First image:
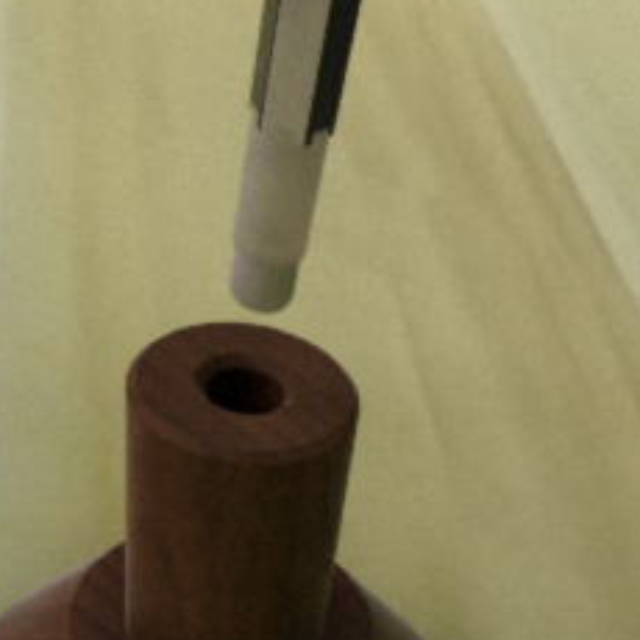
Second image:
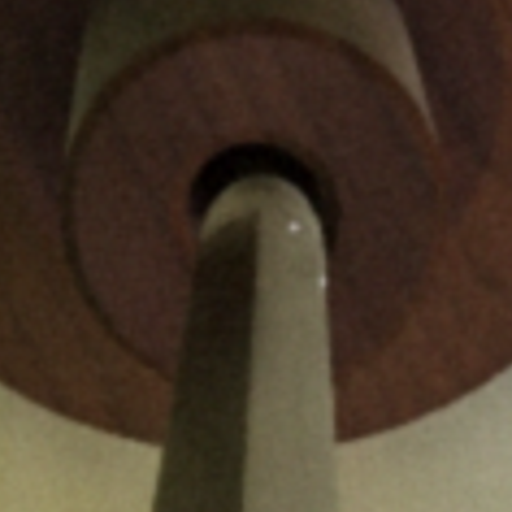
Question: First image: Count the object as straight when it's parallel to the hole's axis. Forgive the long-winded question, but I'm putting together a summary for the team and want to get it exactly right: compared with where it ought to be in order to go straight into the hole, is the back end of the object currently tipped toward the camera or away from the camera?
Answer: Toward
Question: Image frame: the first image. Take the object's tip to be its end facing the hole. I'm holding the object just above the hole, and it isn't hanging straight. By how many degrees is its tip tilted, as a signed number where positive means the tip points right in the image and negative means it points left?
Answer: -4°
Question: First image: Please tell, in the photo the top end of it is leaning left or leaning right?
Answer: right
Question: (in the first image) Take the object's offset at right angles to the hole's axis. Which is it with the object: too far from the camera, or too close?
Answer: Too close to the camera, 2.7 mm.
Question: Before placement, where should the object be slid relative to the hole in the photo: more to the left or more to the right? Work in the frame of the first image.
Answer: It should be slid more to the left.
